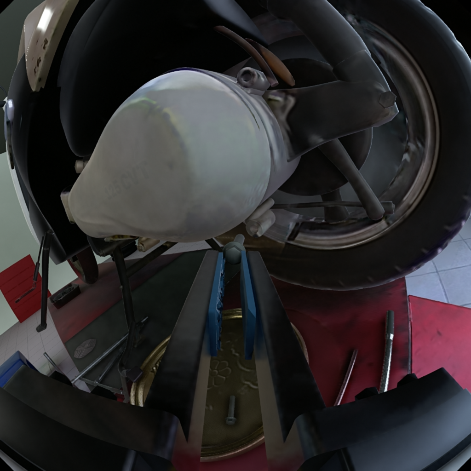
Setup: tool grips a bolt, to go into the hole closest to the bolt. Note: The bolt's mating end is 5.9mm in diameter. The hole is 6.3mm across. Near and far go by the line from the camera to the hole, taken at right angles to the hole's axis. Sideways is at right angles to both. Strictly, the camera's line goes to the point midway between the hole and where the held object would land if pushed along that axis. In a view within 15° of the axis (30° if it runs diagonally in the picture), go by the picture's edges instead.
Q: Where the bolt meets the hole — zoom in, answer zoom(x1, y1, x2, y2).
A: zoom(190, 180, 290, 280)
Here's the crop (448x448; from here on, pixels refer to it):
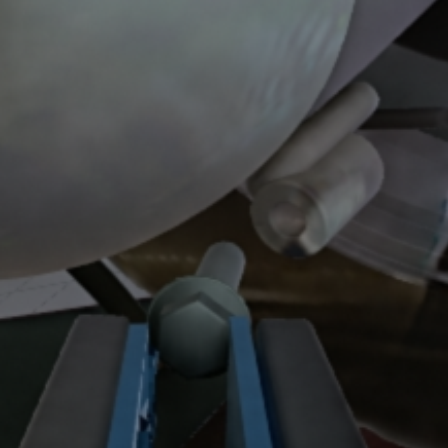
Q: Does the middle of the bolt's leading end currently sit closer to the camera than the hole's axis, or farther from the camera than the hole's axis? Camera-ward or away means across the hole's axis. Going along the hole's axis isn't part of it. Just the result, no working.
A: Closer
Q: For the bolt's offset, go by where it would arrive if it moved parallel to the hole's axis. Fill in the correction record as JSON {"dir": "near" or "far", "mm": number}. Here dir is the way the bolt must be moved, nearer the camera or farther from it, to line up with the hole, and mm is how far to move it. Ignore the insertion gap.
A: {"dir": "far", "mm": 8.6}
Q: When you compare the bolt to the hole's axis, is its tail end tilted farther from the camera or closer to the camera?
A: Closer
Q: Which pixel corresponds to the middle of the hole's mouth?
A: [287, 220]
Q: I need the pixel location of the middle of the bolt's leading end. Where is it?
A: [225, 260]
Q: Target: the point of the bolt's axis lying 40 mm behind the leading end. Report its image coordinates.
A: [192, 342]
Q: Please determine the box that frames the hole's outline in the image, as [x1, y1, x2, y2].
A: [270, 203, 304, 237]
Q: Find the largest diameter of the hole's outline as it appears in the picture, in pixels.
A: 37 px
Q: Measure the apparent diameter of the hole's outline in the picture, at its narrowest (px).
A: 29 px
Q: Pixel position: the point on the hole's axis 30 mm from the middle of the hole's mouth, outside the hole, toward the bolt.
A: [198, 303]
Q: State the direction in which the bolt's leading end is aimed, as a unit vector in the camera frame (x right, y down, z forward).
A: [0.11, -0.21, 0.97]
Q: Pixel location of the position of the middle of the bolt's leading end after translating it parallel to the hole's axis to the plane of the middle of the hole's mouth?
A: [308, 184]
